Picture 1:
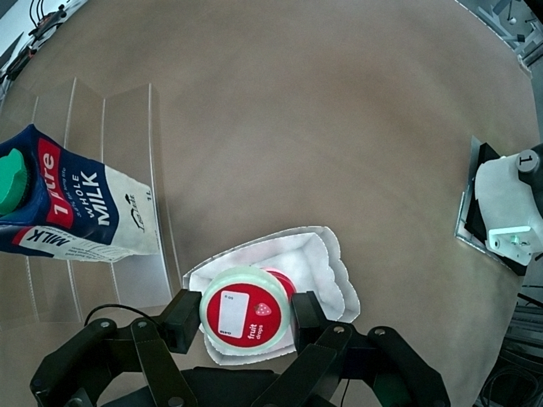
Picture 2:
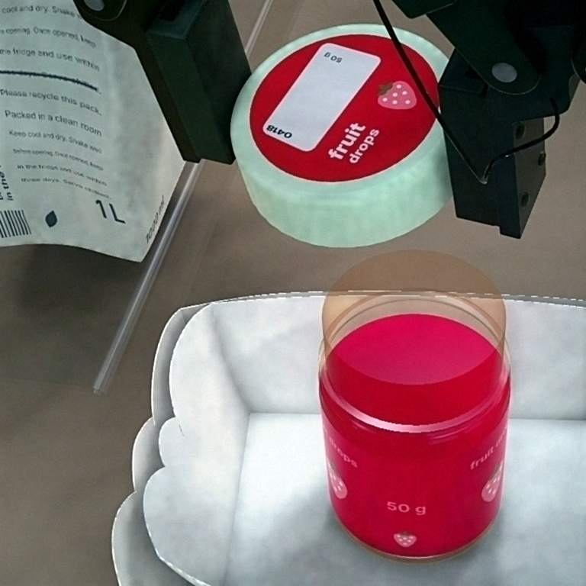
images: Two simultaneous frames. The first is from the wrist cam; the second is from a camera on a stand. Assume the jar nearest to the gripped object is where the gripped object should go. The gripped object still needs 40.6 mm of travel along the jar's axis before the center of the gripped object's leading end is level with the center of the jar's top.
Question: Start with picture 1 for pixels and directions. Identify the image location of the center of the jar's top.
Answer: [270, 304]

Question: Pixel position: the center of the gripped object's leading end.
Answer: [246, 305]

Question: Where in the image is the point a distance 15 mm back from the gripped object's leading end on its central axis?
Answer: [244, 315]

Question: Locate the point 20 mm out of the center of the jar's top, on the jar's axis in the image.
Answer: [272, 310]

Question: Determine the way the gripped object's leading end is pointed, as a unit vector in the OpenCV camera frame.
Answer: [-0.03, -0.04, 1.00]

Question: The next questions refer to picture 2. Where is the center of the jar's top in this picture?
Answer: [413, 313]

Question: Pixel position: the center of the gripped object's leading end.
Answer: [355, 154]

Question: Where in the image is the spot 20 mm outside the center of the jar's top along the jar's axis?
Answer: [413, 257]

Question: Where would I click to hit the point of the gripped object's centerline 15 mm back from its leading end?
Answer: [345, 114]

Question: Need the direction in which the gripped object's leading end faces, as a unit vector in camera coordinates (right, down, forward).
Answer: [0.20, 0.53, 0.82]

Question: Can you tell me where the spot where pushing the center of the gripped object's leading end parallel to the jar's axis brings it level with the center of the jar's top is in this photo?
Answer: [361, 272]

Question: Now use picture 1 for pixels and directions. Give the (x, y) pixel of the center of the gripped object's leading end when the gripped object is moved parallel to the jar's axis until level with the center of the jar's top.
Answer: [247, 294]

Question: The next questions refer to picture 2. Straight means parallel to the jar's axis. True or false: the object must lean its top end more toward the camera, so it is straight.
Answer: False

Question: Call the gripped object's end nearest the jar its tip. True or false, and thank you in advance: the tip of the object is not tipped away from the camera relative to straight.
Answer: False

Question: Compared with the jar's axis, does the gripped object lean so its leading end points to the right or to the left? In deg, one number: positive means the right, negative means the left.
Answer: +7

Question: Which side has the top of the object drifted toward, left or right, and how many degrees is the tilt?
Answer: Left, 7°

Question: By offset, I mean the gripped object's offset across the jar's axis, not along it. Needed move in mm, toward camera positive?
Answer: 15.2 mm

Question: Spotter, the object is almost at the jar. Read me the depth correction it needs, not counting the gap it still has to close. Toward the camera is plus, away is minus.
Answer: +15.2 mm

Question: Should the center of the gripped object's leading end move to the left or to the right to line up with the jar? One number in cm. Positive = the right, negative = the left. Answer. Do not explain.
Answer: +1.34

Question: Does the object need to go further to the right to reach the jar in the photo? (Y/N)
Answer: Y

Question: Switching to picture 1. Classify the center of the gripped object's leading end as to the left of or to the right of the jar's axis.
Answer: Left

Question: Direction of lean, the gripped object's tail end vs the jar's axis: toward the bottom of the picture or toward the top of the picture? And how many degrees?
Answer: Down, 13°

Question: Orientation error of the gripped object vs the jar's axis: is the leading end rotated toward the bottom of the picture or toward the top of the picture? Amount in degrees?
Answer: Up, 13°
